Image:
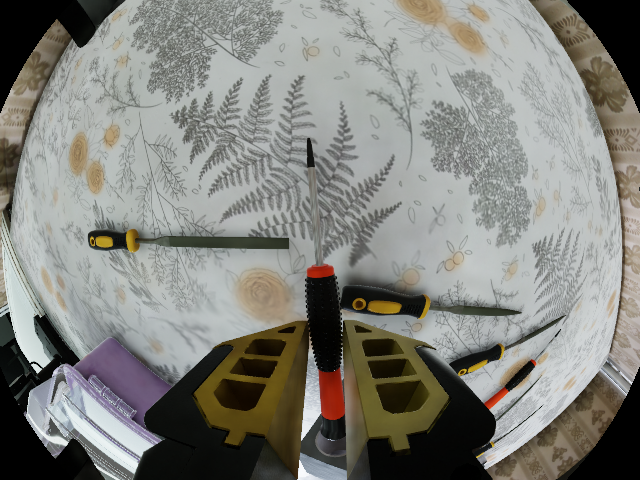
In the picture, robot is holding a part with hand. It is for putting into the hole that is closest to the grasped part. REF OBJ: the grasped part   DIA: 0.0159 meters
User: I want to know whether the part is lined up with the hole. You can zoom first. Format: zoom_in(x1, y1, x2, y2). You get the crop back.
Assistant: zoom_in(280, 360, 400, 480)
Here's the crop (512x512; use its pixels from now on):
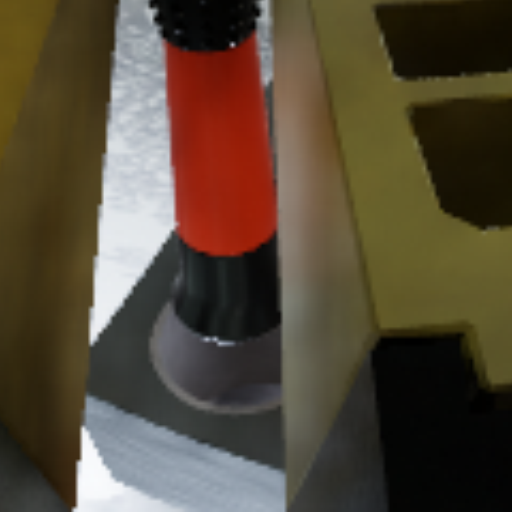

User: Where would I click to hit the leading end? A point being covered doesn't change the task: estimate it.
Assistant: (234, 302)

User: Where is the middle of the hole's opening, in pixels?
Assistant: (240, 339)

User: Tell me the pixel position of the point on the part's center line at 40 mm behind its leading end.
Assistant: (214, 83)

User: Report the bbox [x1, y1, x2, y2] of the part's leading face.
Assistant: [172, 260, 296, 347]

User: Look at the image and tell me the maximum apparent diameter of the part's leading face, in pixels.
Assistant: 124 px

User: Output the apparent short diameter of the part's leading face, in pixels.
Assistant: 87 px

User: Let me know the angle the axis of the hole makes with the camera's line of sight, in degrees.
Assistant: 27°

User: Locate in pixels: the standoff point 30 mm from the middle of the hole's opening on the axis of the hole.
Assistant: (222, 229)

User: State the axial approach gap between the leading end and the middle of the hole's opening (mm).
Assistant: 8.0 mm

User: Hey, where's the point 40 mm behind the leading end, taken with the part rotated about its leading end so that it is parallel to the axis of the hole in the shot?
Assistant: (205, 125)

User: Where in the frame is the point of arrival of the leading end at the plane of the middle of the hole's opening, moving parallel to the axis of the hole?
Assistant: (239, 328)

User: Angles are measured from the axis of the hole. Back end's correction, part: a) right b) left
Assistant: b

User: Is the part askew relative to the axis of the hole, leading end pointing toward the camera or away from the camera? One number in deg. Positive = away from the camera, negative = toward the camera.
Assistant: -9

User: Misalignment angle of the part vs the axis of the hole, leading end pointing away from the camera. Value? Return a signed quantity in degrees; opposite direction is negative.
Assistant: -9
